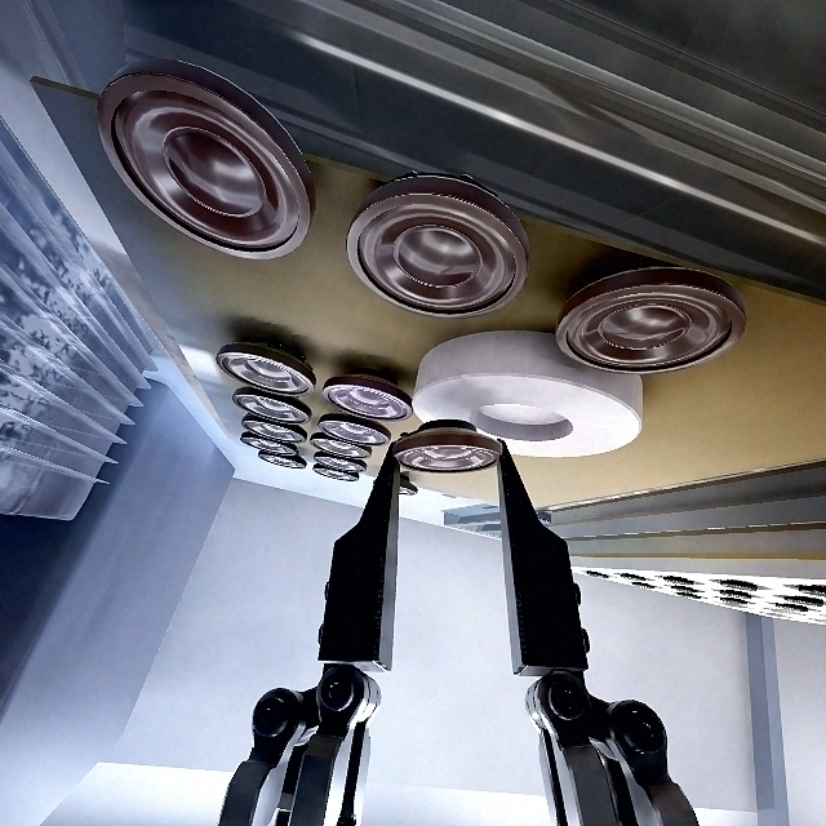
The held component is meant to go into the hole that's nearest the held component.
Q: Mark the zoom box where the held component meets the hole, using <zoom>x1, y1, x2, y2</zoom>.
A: <zoom>280, 210, 670, 600</zoom>
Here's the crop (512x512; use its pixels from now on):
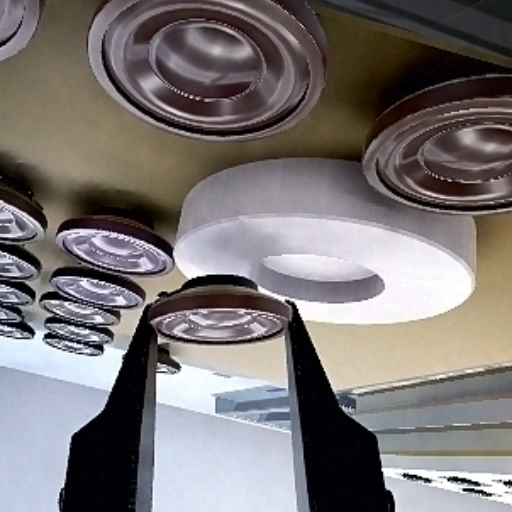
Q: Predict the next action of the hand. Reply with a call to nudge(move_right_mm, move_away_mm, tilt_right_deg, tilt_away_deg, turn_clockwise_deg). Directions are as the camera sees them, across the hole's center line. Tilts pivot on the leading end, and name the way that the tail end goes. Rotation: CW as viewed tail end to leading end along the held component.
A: nudge(21.8, 7.7, -10, 0, 0)
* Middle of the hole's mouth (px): (313, 281)
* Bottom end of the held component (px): (219, 285)
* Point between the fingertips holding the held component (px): (219, 305)
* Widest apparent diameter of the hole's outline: 140 px
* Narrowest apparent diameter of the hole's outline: 47 px
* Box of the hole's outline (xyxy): [246, 254, 385, 303]
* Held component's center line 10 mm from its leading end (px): (219, 327)
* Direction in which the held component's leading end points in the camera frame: [0.01, -0.93, 0.36]
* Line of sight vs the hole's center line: 70 degrees
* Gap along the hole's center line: 7.3 mm
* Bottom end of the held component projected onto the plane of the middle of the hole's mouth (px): (224, 257)
